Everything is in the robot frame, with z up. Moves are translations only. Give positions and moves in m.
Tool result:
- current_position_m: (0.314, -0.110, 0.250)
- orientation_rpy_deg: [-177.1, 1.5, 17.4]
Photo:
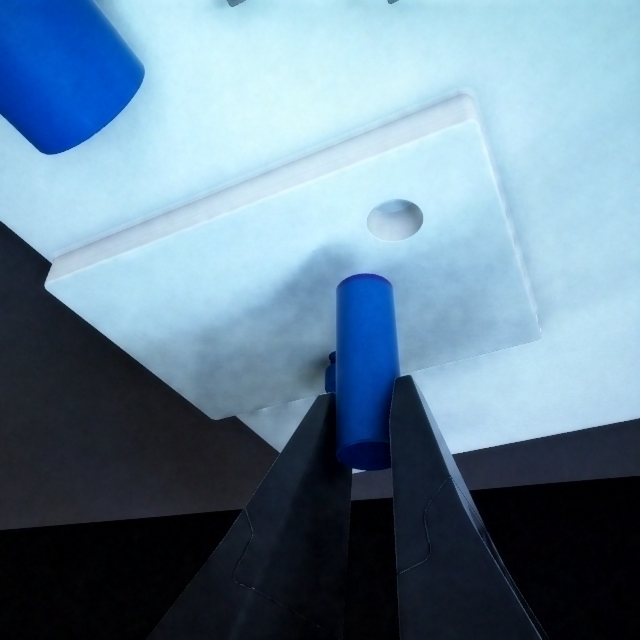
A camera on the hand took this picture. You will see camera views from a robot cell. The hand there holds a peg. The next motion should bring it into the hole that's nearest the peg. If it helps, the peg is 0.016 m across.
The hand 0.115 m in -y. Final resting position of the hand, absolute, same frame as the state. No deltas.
(0.314, -0.225, 0.250)
